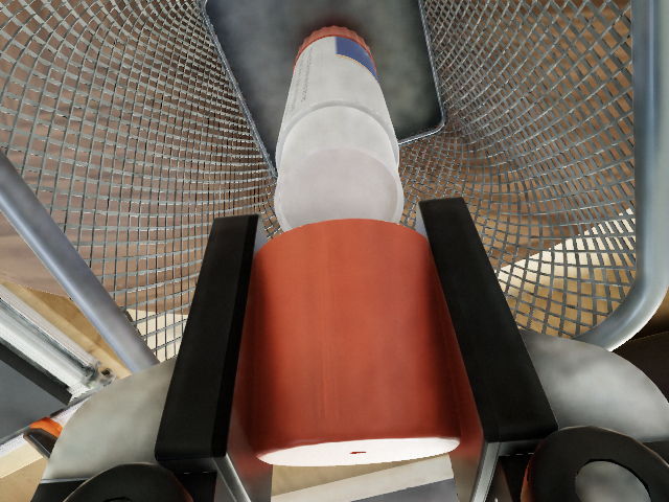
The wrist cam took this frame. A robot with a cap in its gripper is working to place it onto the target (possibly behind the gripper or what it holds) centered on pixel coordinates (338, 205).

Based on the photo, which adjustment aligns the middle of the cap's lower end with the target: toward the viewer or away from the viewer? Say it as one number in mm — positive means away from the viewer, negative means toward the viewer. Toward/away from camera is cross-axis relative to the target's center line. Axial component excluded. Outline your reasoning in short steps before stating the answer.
Leading end at [343, 265], target at [338, 205]
Gap along the axis ≈ 17.5 mm
Pushed straight on, it lands at [341, 208]
Its miss has a component of 3.2 px away from the viewer
Scale that way ≈ 4.95 px/mm
Offset = 3.2 / 4.95 = 0.6 mm
Answer: -0.6

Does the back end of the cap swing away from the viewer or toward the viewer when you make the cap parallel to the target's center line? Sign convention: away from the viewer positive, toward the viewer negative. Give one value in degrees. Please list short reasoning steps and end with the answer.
If it were straight, the cap would be seen about 36° from end-on
It's seen about 63° from end-on
Its back end leans 63 - 36 = 27° away from the viewer, so its leading end points toward the viewer
Answer: -27

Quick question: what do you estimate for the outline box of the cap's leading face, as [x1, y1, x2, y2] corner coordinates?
[252, 216, 434, 301]

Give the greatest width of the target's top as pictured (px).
130 px

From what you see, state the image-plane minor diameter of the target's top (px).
115 px

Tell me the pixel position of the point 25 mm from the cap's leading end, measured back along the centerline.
[357, 446]

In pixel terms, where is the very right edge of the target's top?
[404, 202]

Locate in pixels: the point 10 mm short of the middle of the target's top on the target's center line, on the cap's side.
[340, 235]

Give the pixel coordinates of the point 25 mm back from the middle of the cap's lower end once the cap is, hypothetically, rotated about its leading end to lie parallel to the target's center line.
[350, 404]
